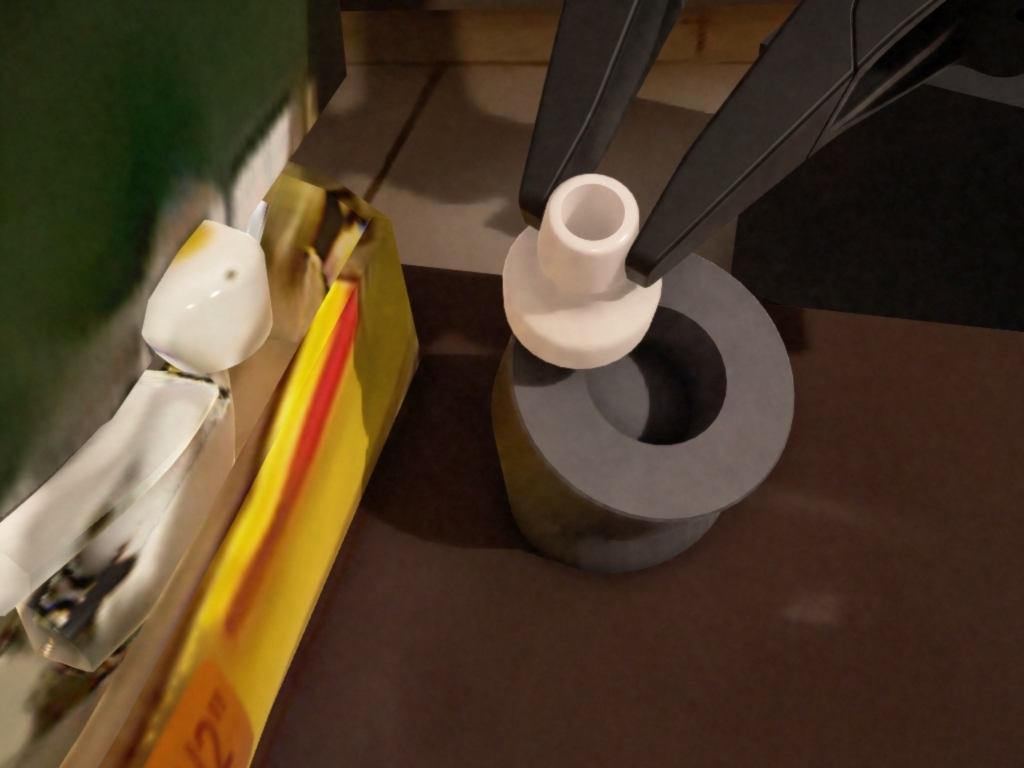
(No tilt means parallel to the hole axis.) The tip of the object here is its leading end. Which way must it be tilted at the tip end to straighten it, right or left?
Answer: left
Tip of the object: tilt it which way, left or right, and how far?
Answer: 9.6° to the left
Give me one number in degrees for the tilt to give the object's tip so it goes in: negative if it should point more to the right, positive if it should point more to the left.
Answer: +9.6°
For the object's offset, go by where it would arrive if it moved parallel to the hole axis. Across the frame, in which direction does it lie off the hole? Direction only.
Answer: left
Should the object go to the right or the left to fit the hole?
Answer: It should go to the right.
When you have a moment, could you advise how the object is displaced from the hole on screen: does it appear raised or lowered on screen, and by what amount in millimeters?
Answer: Raised, 8 mm
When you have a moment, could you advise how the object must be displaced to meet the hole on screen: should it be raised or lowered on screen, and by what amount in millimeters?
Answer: Lowered, 8 mm
